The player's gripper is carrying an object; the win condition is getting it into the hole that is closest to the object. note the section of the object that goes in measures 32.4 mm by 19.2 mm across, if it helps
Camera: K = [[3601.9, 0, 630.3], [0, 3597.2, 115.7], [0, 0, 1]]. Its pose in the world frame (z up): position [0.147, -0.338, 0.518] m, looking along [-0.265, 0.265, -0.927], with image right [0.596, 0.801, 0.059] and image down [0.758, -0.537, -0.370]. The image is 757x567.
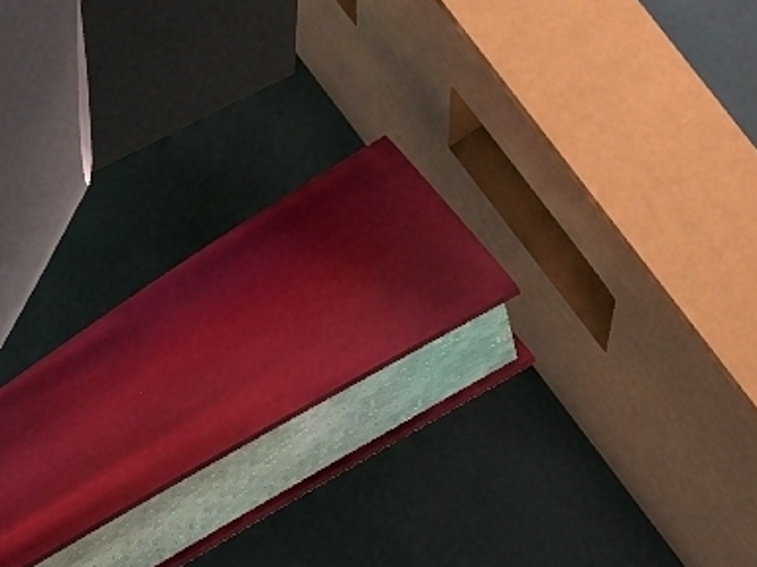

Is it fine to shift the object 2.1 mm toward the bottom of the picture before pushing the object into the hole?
No. Turn the object 18° clockwise, as seen from its rear end. Then make that move, and push it straight in.
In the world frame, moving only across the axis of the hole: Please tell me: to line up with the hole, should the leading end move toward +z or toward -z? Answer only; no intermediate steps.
-z
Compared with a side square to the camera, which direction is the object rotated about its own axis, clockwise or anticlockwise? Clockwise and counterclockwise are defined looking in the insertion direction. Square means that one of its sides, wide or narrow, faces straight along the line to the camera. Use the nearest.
anticlockwise
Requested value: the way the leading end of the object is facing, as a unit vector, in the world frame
[0.01, 1.00, -0.03]
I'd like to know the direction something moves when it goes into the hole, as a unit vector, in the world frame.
[0.00, 1.00, 0.00]
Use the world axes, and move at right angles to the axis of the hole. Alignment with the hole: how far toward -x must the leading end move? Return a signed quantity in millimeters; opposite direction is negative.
-1.6
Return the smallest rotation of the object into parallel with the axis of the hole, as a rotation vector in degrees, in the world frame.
[2, 0, 0]
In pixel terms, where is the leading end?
(461, 246)
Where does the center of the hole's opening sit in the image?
(529, 219)
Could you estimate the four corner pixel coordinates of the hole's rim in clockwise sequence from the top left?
(450, 82), (616, 297), (605, 353), (447, 146)
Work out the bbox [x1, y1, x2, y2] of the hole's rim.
[447, 82, 616, 353]
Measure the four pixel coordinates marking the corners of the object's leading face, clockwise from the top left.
(384, 131), (521, 283), (538, 362), (405, 212)
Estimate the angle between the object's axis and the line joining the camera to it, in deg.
77°
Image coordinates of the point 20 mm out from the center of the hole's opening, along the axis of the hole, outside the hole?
(409, 300)
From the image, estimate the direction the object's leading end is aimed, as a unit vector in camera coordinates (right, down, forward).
[0.80, -0.52, 0.29]
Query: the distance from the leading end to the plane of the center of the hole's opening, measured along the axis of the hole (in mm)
10.3 mm
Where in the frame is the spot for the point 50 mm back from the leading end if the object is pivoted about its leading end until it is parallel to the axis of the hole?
(152, 454)
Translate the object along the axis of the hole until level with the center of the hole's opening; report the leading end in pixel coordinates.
(523, 205)
